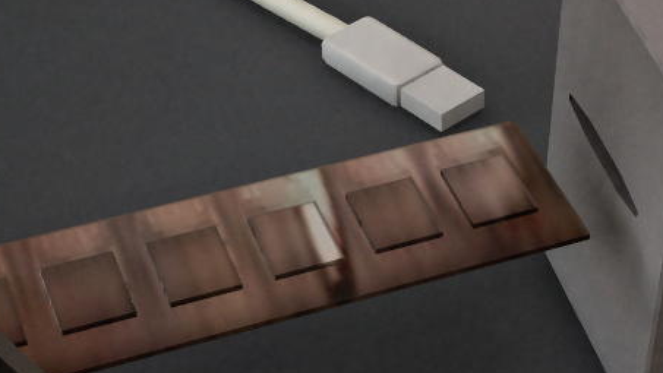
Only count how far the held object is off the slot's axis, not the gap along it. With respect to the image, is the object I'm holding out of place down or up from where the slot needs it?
down
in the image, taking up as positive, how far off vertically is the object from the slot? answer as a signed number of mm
-2.0 mm
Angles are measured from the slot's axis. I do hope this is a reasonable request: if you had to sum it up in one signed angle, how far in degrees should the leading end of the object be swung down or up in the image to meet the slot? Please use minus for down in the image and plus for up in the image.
-2°
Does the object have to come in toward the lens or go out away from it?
in
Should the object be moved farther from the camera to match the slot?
No
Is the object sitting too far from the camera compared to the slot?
Yes
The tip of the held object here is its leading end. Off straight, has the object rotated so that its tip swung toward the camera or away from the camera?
Away from the camera
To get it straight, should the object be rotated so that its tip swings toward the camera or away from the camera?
Toward the camera
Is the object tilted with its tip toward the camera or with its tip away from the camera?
It's tilted 4° with its tip away from the camera.
